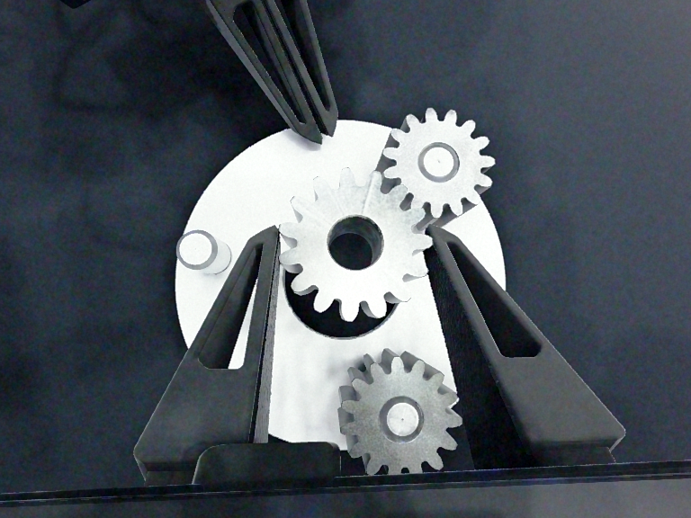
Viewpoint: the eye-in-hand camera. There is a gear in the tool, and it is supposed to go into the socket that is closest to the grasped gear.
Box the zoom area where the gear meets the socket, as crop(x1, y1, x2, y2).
crop(200, 110, 450, 360)
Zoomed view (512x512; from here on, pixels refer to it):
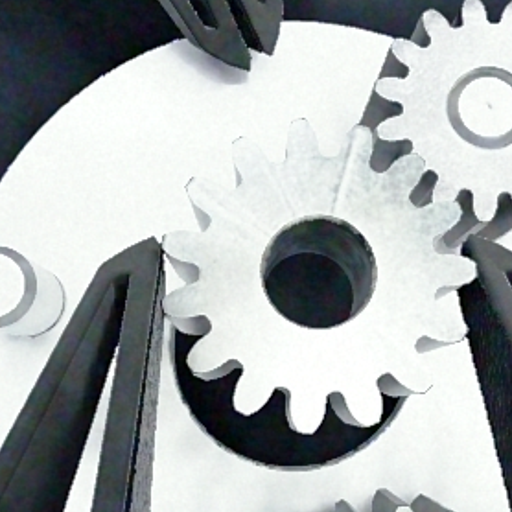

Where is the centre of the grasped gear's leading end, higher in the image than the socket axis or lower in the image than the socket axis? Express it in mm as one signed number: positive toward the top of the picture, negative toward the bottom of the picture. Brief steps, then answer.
Leading end at [307, 297], socket at [294, 344]
Gap along the axis ≈ 32.9 mm
Pushed straight in, it lands at [297, 317]
Its miss has a component of 27.2 px toward the top of the picture
Scale that way ≈ 4.92 px/mm
Offset = 27.2 / 4.92 = 5.5 mm
Answer: +5.5

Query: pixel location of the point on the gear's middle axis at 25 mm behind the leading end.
[318, 273]

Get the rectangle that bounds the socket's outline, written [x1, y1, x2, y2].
[171, 222, 417, 468]

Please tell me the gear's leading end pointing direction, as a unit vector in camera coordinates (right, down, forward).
[-0.05, 0.12, 0.99]

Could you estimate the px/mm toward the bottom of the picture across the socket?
4.9

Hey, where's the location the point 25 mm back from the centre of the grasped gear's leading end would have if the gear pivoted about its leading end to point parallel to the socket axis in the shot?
[319, 275]

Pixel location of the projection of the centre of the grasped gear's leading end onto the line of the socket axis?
[304, 331]
